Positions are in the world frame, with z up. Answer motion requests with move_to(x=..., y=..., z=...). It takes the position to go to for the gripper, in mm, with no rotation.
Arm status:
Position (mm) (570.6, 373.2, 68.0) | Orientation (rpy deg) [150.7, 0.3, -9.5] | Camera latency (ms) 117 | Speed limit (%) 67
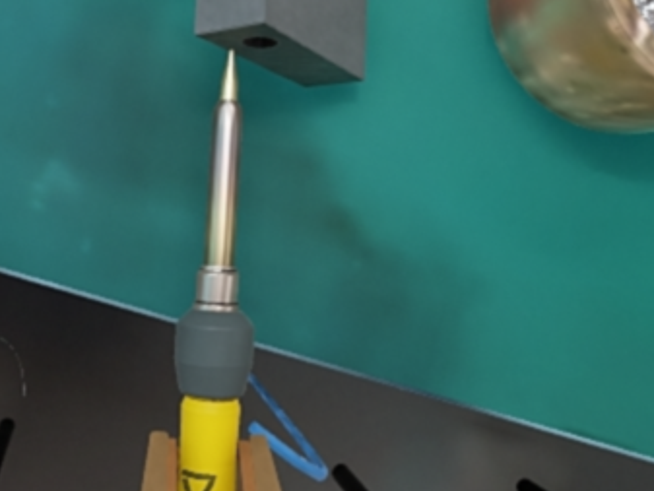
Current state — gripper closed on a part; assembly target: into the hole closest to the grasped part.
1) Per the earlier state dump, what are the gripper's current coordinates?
(570.6, 373.2, 68.0)
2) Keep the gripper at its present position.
move_to(x=570.6, y=373.2, z=68.0)
